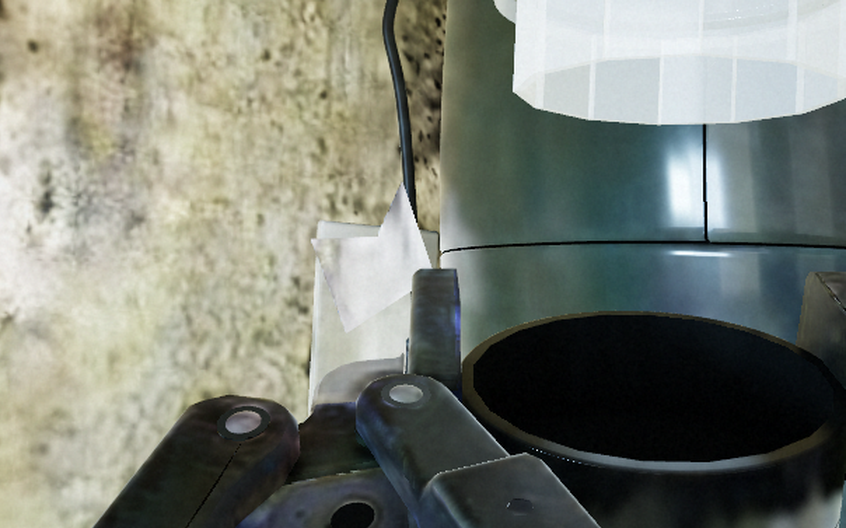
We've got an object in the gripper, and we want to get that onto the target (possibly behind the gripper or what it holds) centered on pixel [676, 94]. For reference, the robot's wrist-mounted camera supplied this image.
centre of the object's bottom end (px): (646, 376)
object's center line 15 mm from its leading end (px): (641, 468)
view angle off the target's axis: 78°
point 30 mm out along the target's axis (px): (668, 292)
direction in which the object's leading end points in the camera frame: [-0.03, -0.95, -0.33]
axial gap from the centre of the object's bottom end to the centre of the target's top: 42 mm
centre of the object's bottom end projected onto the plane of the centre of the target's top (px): (658, 85)

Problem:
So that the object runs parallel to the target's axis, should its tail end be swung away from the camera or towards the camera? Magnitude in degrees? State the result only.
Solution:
towards, 21°

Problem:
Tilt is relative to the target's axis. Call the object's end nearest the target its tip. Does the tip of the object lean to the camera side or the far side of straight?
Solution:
It leans to the camera side, by 21°.

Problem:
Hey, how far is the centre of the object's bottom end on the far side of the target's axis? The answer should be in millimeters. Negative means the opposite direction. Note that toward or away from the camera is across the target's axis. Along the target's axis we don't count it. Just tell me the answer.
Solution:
-6

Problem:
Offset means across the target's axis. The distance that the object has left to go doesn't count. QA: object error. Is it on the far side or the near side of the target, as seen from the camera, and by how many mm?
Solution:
Near side, 6 mm

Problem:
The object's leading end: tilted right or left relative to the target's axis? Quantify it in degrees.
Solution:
right, 1°

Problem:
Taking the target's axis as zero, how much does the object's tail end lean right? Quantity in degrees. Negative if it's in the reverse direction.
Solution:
-1
